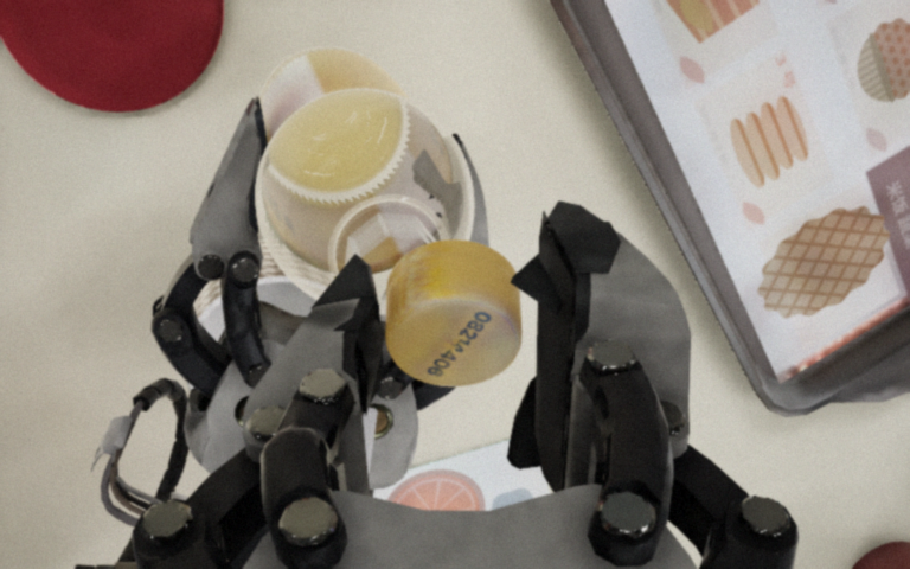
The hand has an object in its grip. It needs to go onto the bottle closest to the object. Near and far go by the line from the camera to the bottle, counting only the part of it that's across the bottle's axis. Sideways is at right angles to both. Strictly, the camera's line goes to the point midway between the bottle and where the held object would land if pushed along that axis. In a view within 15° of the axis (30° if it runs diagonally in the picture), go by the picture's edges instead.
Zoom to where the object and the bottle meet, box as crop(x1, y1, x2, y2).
crop(250, 110, 590, 450)
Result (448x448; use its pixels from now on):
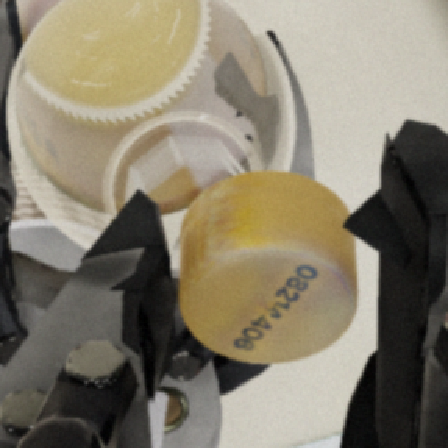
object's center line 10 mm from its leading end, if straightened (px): [281, 257]

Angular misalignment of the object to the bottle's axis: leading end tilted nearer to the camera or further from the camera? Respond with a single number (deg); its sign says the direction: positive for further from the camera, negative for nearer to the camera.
-15

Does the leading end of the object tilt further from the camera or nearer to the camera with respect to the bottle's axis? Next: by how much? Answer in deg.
15° nearer
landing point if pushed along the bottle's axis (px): [251, 206]
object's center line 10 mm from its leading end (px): [268, 277]

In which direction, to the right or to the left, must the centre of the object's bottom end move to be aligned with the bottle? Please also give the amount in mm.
9.5 mm left

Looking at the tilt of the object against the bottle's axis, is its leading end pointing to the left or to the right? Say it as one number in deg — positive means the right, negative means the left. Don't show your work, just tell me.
19
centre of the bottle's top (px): [198, 221]
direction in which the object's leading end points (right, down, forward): [-0.01, -0.69, 0.72]
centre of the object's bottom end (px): [267, 234]
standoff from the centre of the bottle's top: 12.6 mm
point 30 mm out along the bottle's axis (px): [232, 294]
